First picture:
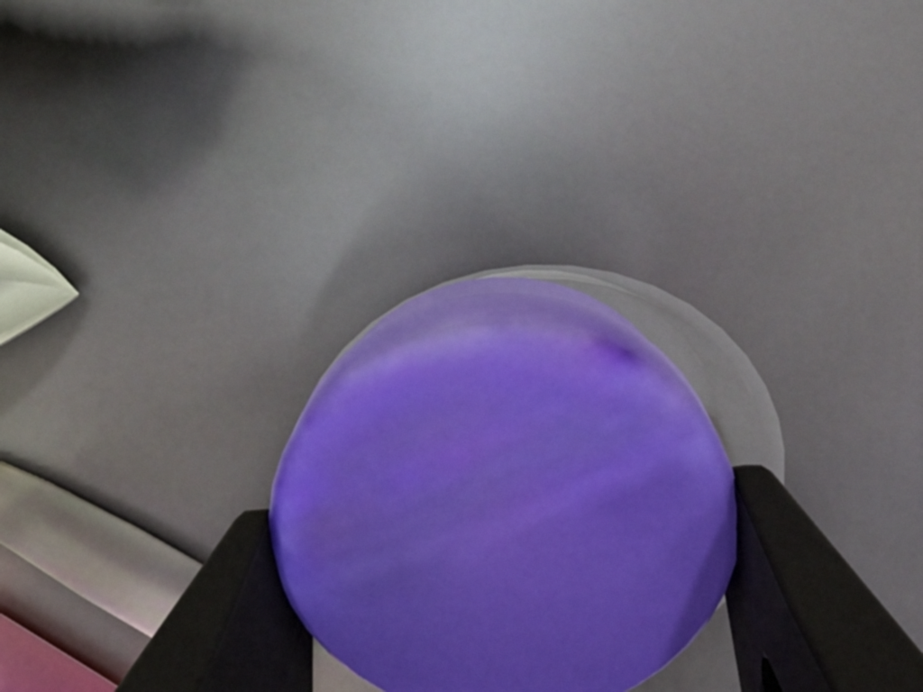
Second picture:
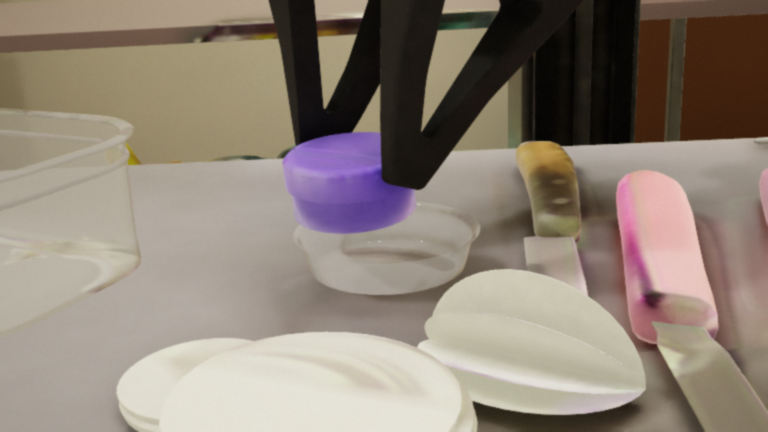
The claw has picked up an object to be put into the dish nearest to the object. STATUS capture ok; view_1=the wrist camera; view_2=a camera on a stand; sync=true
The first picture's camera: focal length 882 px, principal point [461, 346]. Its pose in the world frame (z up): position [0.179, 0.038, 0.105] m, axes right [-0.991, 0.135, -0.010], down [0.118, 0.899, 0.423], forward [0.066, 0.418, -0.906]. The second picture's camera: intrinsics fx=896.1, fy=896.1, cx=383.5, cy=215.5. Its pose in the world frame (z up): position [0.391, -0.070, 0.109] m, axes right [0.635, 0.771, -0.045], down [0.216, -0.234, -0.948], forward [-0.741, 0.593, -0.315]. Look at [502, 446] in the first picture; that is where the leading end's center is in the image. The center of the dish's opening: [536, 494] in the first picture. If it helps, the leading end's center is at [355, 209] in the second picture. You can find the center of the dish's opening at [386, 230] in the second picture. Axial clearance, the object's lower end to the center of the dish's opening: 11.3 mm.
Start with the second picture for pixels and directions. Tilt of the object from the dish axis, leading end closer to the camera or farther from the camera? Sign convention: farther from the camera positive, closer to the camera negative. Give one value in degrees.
4

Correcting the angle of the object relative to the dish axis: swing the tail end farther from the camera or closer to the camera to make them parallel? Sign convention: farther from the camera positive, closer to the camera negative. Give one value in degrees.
4

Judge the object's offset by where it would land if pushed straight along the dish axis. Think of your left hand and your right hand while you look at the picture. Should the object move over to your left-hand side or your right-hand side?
It should move over to the right-hand side.

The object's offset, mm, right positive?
-10 mm

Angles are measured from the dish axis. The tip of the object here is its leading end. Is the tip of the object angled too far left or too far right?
Too far right

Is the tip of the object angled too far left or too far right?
Too far right

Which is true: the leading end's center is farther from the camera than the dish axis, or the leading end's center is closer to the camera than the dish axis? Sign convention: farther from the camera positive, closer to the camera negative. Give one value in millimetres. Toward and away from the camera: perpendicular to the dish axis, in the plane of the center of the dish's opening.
-11
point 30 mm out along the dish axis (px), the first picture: [557, 682]
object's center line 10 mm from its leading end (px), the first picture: [501, 495]
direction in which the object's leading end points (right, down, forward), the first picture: [0.05, -0.36, 0.93]
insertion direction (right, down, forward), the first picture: [0.01, -0.42, 0.91]
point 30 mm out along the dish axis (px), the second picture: [382, 139]
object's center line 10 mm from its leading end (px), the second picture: [351, 178]
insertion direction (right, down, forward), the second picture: [0.05, 0.95, 0.31]
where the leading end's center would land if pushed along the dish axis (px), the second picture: [357, 243]
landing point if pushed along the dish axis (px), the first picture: [499, 395]
